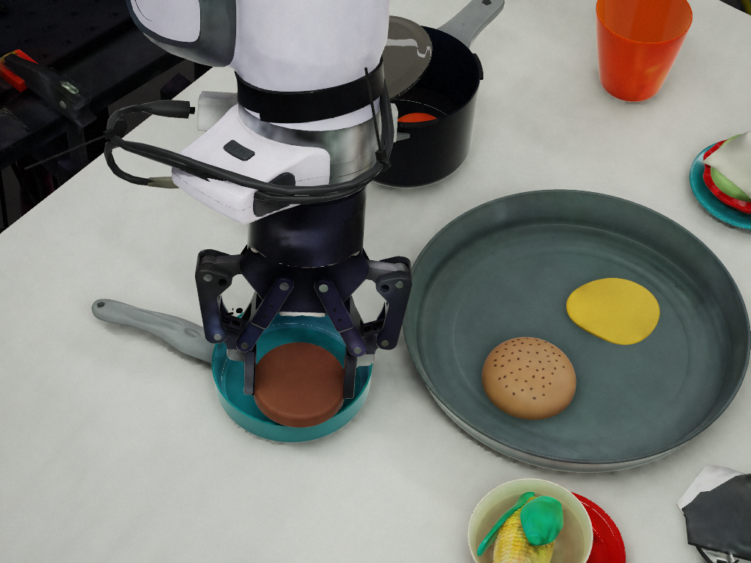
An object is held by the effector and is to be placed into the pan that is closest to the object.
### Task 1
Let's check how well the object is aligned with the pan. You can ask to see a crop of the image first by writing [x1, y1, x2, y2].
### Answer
[120, 230, 450, 560]
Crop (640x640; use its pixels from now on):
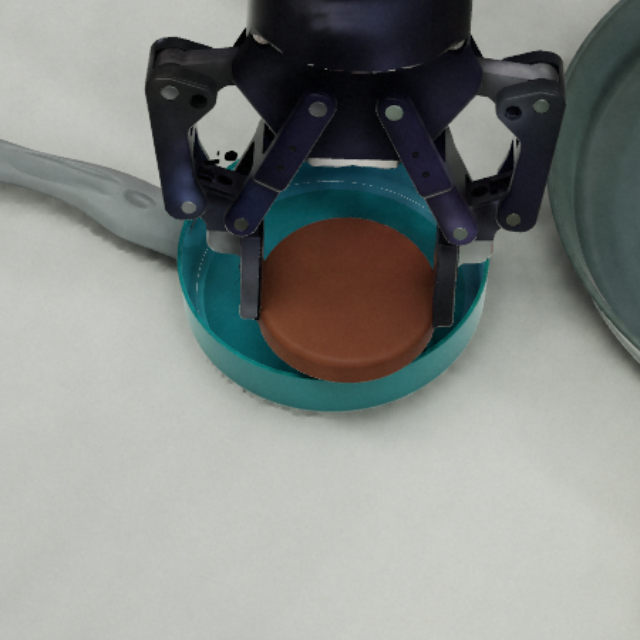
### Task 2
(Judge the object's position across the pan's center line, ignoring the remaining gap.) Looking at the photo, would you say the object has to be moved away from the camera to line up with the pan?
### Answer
Yes
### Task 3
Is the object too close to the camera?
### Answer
Yes.
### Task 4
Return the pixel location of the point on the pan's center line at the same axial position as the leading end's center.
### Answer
(333, 238)
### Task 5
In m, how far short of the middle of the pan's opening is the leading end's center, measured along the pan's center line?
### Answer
0.008 m
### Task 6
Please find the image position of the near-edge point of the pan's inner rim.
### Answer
(336, 377)
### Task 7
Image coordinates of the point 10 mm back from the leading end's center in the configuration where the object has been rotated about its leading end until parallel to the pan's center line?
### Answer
(347, 293)
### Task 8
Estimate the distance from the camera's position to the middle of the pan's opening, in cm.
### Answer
113.8 cm
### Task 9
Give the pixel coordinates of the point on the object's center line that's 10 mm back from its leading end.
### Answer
(348, 293)
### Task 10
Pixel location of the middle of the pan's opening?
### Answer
(333, 252)
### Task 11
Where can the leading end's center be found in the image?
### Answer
(347, 310)
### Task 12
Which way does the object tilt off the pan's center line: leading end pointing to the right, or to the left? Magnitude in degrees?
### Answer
Left, 1 degree
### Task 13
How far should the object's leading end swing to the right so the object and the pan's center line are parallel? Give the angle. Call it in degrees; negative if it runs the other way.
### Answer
1
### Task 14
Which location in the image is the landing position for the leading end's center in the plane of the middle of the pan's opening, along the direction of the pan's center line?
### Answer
(348, 323)
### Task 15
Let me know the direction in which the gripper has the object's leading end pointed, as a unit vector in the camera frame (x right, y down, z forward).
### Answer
[-0.05, 0.64, 0.77]
